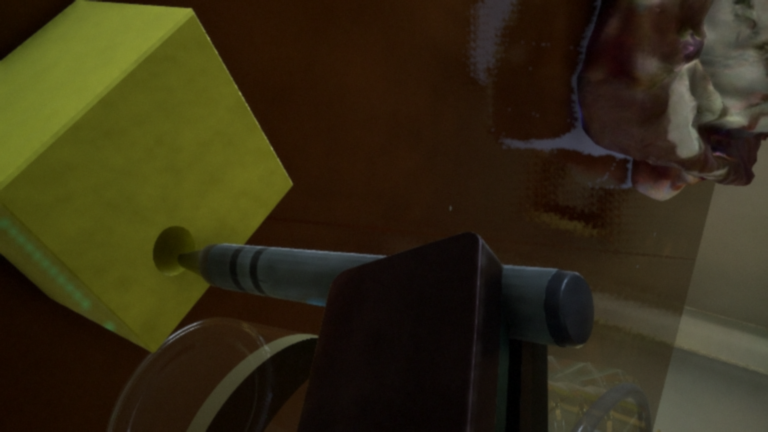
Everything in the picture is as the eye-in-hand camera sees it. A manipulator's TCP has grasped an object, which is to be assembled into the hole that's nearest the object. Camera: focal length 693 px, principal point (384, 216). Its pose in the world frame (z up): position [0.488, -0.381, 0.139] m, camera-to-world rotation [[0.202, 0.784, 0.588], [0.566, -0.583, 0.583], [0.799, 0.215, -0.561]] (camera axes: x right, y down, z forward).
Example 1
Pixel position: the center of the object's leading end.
(182, 260)

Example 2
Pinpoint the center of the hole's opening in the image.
(174, 250)

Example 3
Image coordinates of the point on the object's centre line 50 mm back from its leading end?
(370, 280)

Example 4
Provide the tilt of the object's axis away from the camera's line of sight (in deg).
30 degrees

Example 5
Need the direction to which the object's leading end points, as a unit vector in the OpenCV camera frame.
[-0.71, -0.01, 0.70]

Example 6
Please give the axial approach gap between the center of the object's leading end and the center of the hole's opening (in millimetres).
1 mm

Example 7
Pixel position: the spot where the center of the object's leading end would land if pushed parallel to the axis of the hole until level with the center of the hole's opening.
(177, 258)

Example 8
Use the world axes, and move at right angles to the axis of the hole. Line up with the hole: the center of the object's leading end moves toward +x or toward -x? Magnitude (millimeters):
-x, 2 mm

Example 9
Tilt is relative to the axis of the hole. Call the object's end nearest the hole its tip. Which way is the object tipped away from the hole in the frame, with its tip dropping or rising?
dropping

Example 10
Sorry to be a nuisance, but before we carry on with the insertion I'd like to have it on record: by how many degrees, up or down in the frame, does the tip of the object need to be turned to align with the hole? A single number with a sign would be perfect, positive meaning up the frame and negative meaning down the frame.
+8°

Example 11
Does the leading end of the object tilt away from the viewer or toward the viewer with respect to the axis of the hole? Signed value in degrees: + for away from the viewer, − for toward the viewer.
13

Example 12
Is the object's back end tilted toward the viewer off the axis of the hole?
Yes

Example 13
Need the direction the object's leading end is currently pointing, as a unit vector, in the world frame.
[0.26, 0.01, -0.97]

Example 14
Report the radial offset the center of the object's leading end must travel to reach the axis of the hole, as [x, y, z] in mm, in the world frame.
[-1.8, 0.2, 0.0]

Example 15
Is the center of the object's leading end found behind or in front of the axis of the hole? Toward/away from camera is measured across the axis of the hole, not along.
Behind
